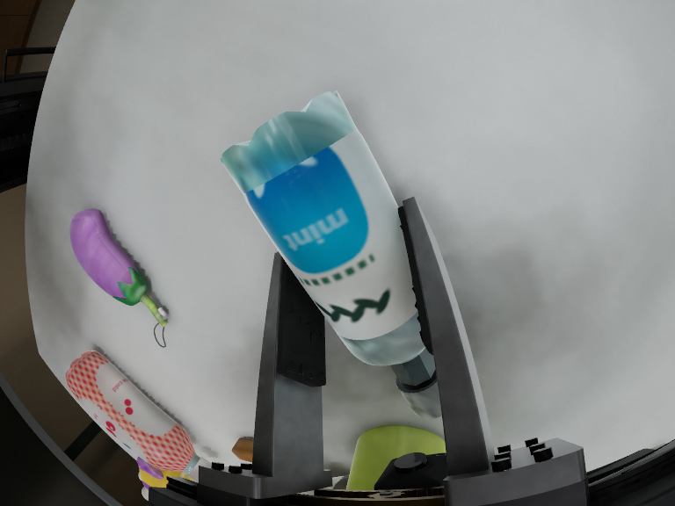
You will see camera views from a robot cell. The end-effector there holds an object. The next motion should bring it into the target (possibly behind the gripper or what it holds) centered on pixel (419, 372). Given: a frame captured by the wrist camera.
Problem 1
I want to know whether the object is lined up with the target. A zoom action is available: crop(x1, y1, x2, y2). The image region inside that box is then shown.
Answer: crop(320, 230, 520, 430)
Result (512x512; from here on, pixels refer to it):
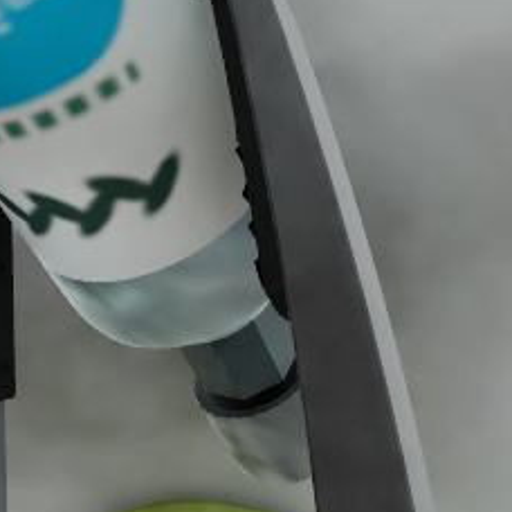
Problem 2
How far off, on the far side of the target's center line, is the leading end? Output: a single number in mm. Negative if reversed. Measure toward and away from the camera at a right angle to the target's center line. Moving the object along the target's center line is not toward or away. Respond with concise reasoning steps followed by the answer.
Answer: Leading end at (247, 354), target at (255, 365)
Gap along the axis ≈ 4.6 mm
Pushed straight in, it lands at (256, 371)
Its miss has a component of 5.4 px toward the camera
Scale that way ≈ 3.52 px/mm
Offset = 5.4 / 3.52 = 1.5 mm
Final answer: -1.5
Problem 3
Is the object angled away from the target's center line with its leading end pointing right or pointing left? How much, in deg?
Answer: 0 degrees
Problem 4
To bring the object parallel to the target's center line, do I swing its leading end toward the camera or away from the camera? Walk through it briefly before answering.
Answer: If it were straight, the object would be seen about 50° from end-on
It's seen about 42° from end-on
Its rear end leans 50 - 42 = 8° toward the camera, so its leading end points away from the camera
Final answer: toward
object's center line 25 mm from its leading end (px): (197, 263)
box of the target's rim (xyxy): [203, 324, 309, 410]
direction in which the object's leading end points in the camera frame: [0.47, 0.80, 0.38]
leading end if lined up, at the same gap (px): (246, 349)
